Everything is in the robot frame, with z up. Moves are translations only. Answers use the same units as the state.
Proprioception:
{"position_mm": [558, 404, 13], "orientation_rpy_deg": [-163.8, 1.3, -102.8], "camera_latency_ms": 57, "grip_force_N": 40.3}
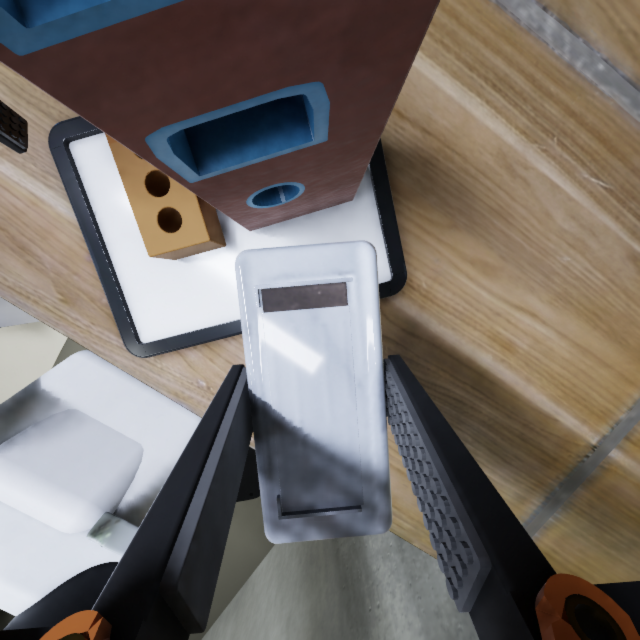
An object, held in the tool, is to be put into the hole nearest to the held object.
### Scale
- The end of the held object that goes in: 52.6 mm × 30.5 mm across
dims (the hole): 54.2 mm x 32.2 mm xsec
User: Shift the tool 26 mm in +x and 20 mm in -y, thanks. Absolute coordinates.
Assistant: [584, 384, 13]
